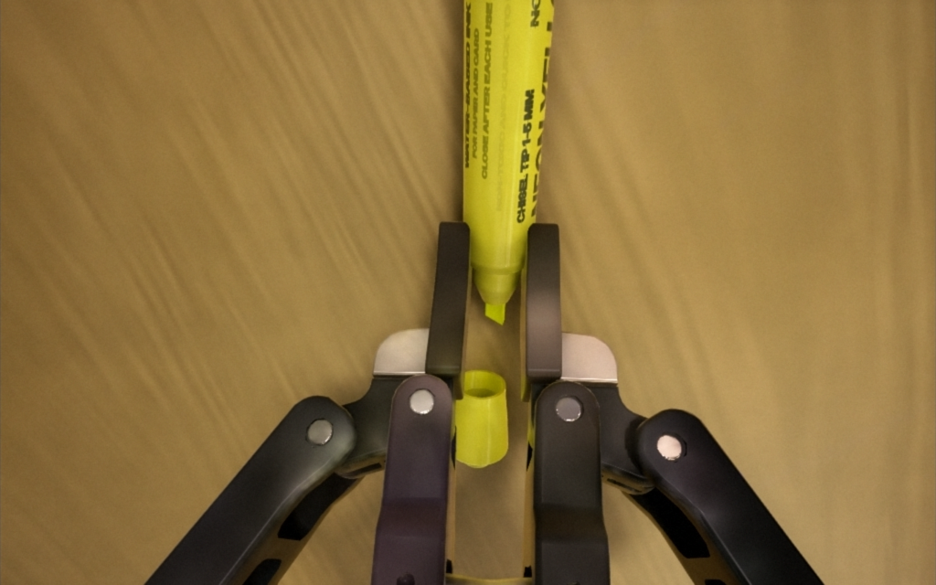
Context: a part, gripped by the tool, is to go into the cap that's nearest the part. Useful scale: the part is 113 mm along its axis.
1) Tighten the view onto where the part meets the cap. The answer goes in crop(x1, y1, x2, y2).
crop(370, 190, 640, 460)
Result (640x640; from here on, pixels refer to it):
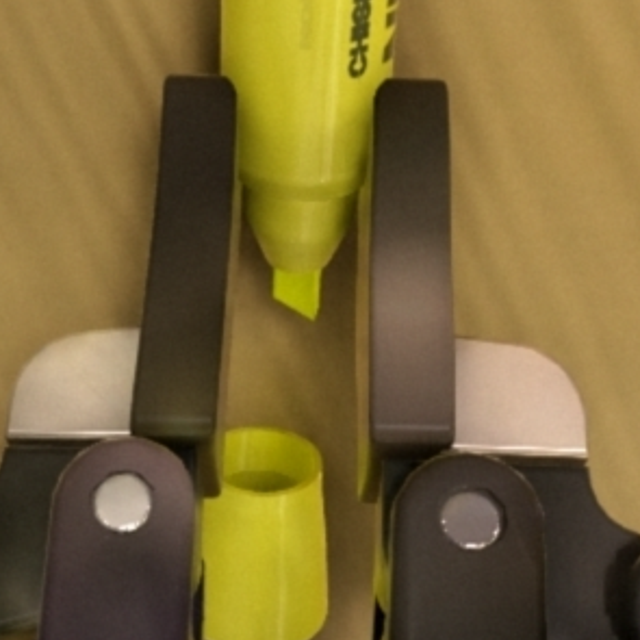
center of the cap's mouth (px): (261, 460)
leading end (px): (303, 311)
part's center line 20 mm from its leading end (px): (311, 160)
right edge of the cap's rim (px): (315, 463)
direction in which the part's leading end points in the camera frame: [-0.01, 0.81, 0.58]
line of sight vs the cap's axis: 55 degrees
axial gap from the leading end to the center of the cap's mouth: 22.5 mm
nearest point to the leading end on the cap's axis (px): (269, 296)
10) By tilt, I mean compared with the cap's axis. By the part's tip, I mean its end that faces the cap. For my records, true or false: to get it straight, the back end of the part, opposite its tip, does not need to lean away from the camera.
False
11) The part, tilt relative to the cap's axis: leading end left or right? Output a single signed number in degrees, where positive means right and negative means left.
1
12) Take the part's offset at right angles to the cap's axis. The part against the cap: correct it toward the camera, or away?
away
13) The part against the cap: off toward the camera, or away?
toward the camera
